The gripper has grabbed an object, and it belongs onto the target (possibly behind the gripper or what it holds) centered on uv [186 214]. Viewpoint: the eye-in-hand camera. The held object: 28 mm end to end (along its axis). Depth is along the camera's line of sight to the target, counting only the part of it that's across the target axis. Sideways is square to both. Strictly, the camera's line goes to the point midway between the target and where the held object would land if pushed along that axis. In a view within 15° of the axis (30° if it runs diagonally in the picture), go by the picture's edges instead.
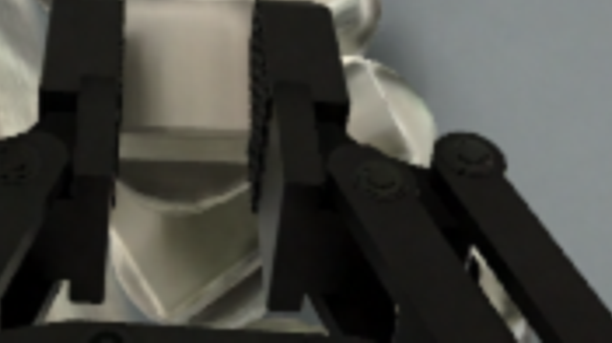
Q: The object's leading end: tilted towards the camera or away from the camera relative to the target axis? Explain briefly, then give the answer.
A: Leading end at (173, 144)
20 mm back along its center line: (181, 87)
If it were straight, that would be at (145, 84)
The difference has a component of 17.8 px towards the camera
At about 7.55 px/mm, that's 17.8 / 7.55 = 2.4 mm
Its back end leans asin(2.4 / 20) = 7° that way, so its leading end points away from the camera
Answer: away

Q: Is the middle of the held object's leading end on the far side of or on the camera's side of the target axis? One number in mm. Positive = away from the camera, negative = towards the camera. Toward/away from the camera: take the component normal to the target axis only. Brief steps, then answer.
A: Leading end at (173, 144), target at (186, 214)
Gap along the axis ≈ 15.1 mm
Pushed straight on, it lands at (192, 184)
Its miss has a component of 23.5 px away from the camera
Scale that way ≈ 6.93 px/mm
Offset = 23.5 / 6.93 = 3.4 mm
Answer: 3.4
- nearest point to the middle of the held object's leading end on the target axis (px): (166, 175)
